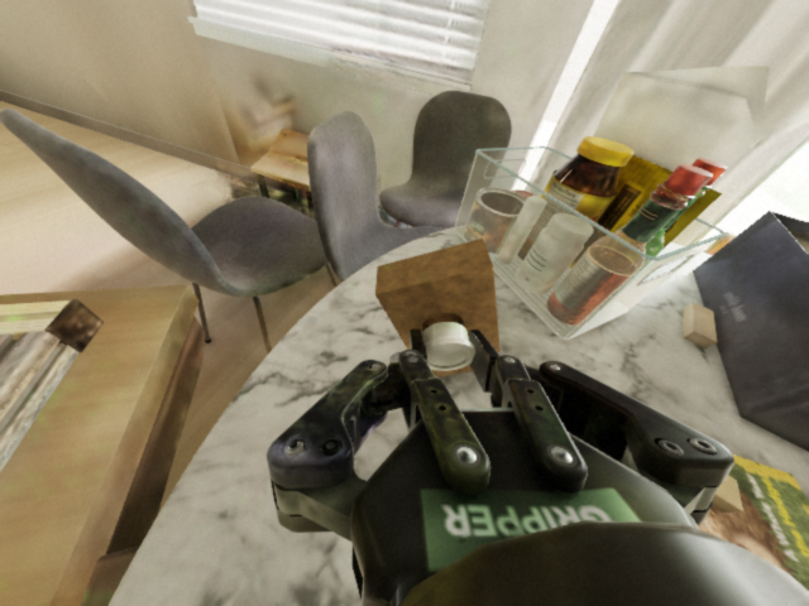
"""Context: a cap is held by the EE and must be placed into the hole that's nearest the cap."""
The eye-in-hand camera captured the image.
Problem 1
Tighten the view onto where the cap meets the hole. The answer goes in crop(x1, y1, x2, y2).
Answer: crop(400, 270, 530, 400)
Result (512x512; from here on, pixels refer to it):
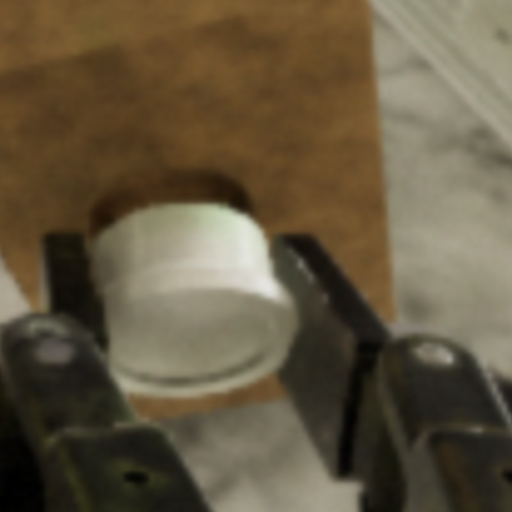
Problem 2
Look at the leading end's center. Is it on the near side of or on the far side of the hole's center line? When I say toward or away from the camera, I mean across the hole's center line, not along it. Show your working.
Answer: Leading end at (176, 254), hole at (171, 221)
Gap along the axis ≈ 17.1 mm
Pushed straight in, it lands at (164, 173)
Its miss has a component of 48.0 px to the near side
Scale that way ≈ 3.37 px/mm
Offset = 48.0 / 3.37 = 14.2 mm
So: Near side
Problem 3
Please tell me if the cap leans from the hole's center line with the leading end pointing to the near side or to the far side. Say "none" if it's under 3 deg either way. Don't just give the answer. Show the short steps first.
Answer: If it were straight, the cap would be seen about 56° from end-on
It's seen about 57° from end-on
Its back end leans 57 - 56 = 1° to the far side, so its leading end points to the near side
So: none
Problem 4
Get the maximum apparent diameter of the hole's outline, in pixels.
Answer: 168 px
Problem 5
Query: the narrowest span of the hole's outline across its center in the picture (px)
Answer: 98 px
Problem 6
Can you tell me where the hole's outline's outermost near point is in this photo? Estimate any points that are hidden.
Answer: (163, 169)
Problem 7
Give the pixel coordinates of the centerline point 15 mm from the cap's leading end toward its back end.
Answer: (188, 336)
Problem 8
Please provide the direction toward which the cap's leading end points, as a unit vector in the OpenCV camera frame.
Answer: [-0.02, -0.76, 0.65]
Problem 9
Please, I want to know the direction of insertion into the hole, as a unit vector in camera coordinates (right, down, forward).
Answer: [-0.02, -0.75, 0.67]
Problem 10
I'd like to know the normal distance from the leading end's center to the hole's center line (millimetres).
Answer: 14.3 mm
